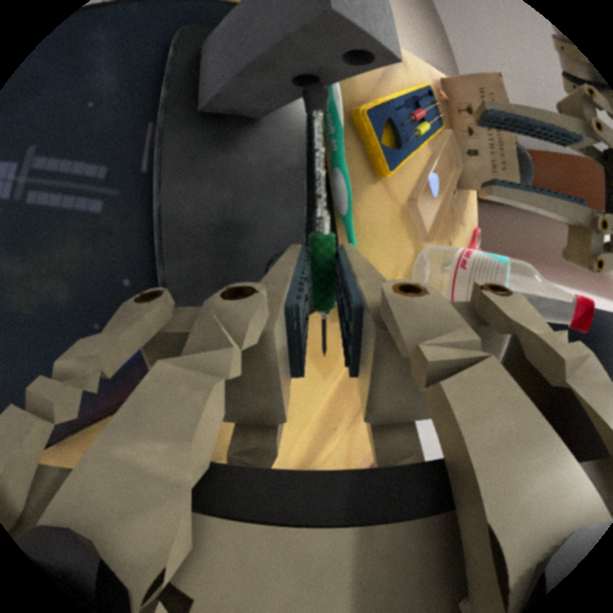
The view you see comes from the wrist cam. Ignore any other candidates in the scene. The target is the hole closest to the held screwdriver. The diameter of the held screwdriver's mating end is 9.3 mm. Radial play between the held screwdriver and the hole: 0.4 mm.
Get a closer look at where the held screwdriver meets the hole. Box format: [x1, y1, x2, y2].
[250, 50, 380, 180]
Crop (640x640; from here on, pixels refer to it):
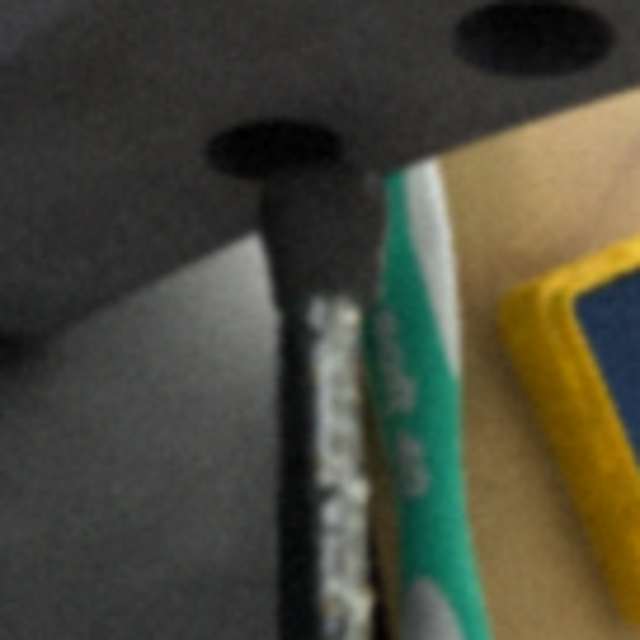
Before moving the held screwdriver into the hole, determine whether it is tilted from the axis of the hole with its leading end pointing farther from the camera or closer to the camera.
closer
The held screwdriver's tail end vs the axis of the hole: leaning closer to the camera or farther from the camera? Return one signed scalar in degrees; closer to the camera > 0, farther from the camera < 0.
-7
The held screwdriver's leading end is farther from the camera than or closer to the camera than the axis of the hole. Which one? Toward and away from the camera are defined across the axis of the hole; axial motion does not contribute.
closer
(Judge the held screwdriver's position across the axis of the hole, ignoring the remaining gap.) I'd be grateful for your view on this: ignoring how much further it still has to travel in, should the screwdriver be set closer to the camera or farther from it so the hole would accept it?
farther
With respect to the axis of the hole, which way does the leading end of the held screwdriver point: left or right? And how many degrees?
0 degrees
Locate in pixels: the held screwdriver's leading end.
(320,180)
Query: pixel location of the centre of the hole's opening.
(274,151)
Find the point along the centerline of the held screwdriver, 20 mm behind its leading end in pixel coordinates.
(334,434)
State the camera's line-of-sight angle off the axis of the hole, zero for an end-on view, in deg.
60
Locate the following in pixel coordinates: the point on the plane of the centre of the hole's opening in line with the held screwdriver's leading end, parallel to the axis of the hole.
(317,130)
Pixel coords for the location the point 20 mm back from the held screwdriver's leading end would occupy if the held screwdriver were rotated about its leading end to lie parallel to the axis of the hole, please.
(334,427)
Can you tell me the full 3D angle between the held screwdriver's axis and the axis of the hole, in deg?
7
